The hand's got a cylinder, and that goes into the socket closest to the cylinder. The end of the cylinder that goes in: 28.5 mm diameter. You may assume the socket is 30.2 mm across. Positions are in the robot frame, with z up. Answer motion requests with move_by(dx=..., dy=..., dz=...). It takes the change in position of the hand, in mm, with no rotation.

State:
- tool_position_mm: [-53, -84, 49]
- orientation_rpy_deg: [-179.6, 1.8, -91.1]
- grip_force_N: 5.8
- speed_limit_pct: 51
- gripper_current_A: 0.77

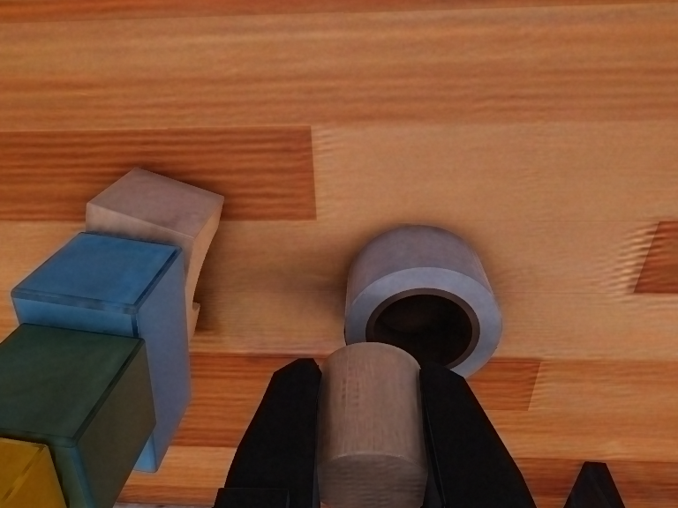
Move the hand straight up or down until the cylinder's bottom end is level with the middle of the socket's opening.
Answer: move_by(dx=0, dy=0, dz=-17)
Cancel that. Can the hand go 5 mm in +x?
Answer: move_by(dx=5, dy=0, dz=0)
